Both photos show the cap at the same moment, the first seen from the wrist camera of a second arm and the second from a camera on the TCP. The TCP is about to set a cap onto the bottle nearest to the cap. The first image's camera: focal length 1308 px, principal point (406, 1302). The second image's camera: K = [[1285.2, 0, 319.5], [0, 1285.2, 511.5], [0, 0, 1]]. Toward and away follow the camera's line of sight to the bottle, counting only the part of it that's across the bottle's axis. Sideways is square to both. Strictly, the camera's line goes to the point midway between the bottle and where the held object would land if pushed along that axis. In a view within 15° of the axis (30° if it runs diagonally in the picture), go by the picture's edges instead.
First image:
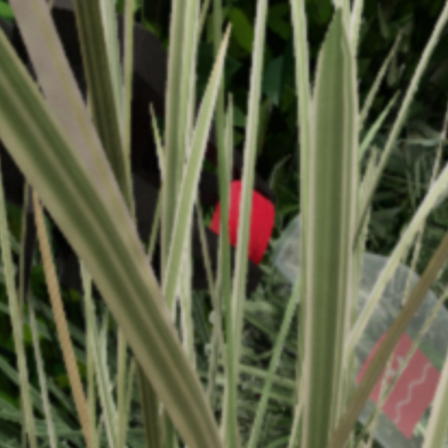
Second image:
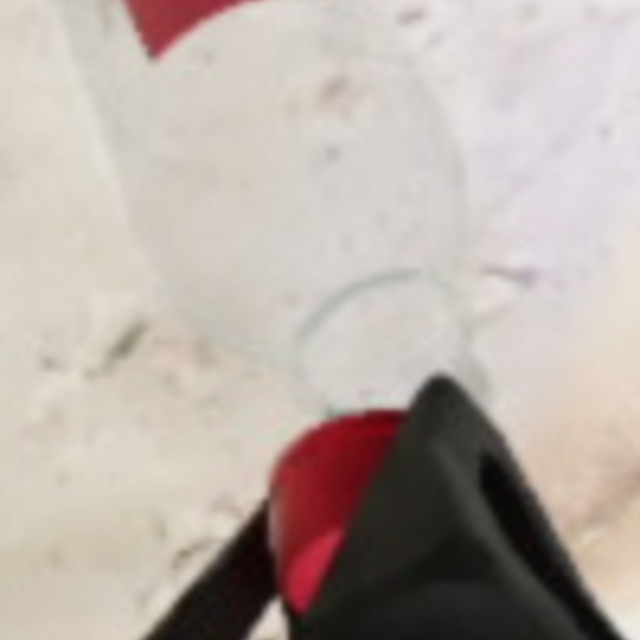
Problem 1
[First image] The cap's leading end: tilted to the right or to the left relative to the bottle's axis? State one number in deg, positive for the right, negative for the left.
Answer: 13
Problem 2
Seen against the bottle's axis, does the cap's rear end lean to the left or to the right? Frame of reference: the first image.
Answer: Left
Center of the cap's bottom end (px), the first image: (256, 242)
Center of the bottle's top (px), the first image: (290, 238)
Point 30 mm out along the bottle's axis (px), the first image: (240, 181)
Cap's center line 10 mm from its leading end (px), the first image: (237, 229)
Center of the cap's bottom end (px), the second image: (371, 479)
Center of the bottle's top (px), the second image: (419, 420)
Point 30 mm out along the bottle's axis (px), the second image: (497, 567)
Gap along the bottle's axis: 10.0 mm
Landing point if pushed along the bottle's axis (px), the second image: (348, 432)
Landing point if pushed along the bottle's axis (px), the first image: (272, 260)
